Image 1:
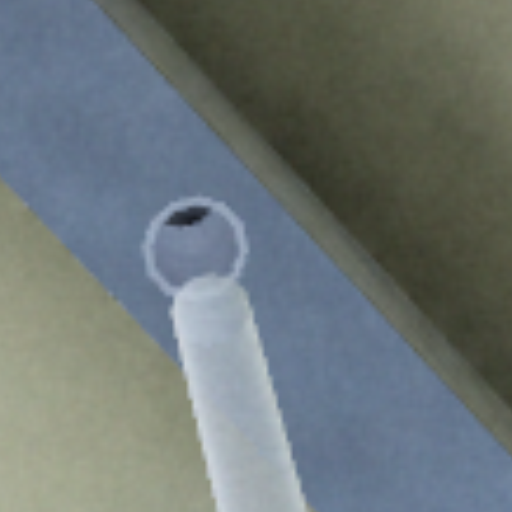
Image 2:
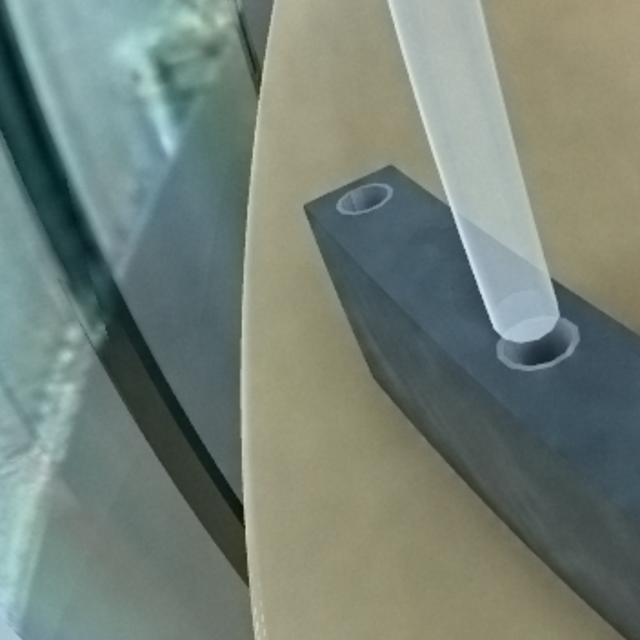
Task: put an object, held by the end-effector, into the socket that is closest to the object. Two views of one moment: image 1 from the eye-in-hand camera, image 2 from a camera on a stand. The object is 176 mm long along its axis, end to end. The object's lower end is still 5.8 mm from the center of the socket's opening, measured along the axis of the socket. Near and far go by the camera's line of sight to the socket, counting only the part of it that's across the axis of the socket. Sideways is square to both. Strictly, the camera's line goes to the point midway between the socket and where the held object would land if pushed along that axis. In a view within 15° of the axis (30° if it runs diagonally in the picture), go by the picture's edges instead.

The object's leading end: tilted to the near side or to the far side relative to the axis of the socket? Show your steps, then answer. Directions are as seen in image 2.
If it were straight, the object would be seen about 55° from end-on
It's seen about 42° from end-on
Its rear end leans 55 - 42 = 13° to the near side, so its leading end points to the far side
So: far side

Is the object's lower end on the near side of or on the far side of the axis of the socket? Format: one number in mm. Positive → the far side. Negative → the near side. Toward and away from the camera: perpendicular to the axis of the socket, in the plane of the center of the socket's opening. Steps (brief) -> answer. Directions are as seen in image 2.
Image 2: leading end at (525, 315), socket at (537, 342)
Image 1: leading end at (210, 310), socket at (195, 249)
Let g be the gap along the axis, d the offset away from image 2's camera, and s the offset to the right in image 2
s ≈ -0.3 mm
In image 2 it looks 2.5 mm out along the axis: 0.8 g + 0.6 d = 2.5
In image 1 it looks 4.7 mm out along the axis: 0.22 g - 0.97 d - 0.11 s = 4.7
Solving: g = 5.8 mm, d = -3.5 mm
So: -3.5
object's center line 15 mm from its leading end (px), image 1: (233, 400)
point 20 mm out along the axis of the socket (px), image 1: (208, 309)
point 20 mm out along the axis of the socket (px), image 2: (482, 151)
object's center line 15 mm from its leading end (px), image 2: (484, 185)
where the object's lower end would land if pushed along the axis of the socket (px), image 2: (541, 365)
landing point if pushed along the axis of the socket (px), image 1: (206, 293)
